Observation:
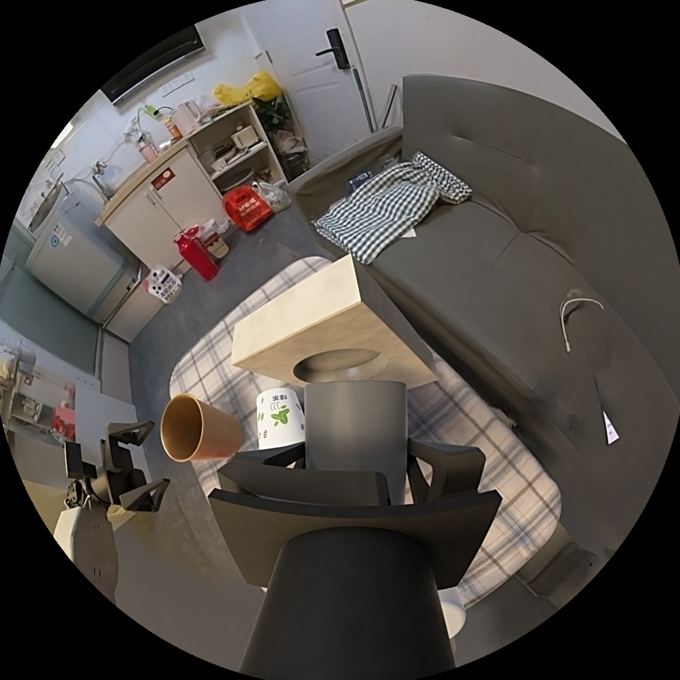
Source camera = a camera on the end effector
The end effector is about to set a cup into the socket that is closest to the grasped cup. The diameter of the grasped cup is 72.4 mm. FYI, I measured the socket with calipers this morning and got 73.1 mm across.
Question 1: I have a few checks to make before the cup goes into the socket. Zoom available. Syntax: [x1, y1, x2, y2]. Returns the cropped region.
[230, 270, 480, 520]
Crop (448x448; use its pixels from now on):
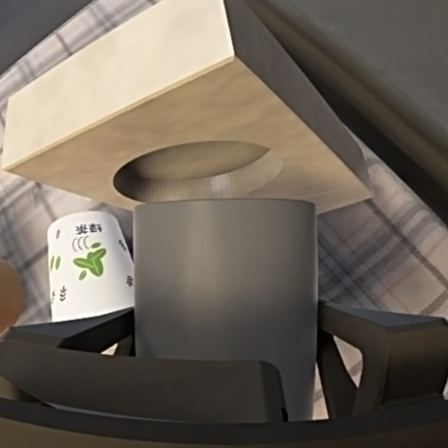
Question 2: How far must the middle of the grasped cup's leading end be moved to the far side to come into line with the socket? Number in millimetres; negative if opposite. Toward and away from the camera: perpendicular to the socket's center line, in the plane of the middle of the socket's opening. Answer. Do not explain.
7.1
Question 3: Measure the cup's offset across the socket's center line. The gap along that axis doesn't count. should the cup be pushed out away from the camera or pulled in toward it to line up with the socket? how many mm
pushed out away from the camera, 7.1 mm
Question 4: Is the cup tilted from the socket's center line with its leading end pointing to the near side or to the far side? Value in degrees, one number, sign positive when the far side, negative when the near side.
-11.0
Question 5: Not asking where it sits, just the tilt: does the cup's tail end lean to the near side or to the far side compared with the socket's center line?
Far side
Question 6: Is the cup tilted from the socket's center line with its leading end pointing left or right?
Right
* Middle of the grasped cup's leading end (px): [224, 208]
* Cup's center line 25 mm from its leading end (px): [225, 271]
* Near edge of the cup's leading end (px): [223, 198]
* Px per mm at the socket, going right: 2.3
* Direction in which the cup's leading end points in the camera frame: [-0.01, -0.96, 0.29]
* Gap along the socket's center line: 17.0 mm
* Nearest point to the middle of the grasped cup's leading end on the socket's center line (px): [203, 216]
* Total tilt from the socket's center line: 12.9°
